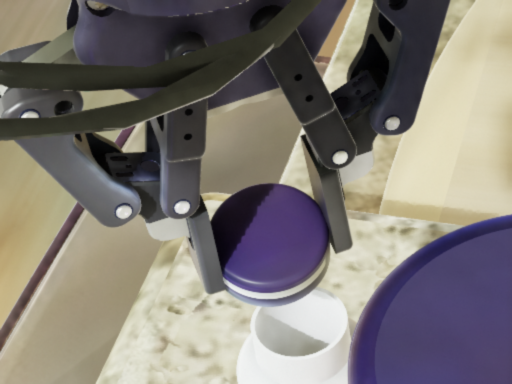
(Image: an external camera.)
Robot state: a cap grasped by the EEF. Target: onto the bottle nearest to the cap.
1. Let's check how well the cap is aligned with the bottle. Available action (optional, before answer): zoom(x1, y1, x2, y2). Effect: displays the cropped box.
zoom(190, 164, 410, 384)
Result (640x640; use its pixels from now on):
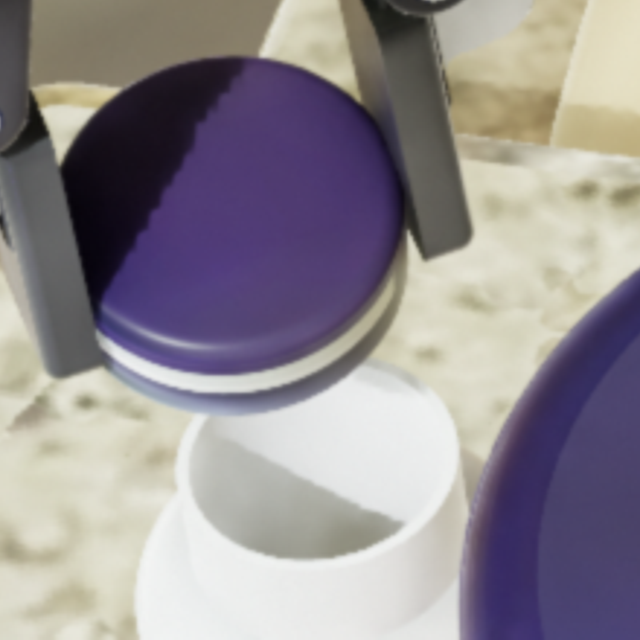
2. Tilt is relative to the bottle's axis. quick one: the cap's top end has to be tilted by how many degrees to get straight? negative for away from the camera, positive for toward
-14°
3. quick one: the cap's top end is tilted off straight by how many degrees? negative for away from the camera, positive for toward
+14°
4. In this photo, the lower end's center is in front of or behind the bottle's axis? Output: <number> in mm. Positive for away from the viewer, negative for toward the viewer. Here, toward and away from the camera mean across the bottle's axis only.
2.6
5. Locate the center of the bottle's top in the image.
(316, 459)
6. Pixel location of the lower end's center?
(235, 264)
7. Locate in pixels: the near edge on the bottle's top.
(336, 568)
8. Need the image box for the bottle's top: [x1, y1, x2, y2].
[174, 352, 459, 570]
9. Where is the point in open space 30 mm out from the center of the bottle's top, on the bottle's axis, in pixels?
(286, 289)
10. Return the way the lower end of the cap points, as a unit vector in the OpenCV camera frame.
[0.08, 0.53, 0.84]
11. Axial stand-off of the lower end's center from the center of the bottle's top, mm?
32.9 mm
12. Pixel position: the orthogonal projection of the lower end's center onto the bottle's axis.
(283, 272)
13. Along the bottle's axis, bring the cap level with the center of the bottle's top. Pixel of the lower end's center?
(269, 450)
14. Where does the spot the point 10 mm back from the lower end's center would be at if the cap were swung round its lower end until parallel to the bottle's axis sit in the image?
(224, 204)
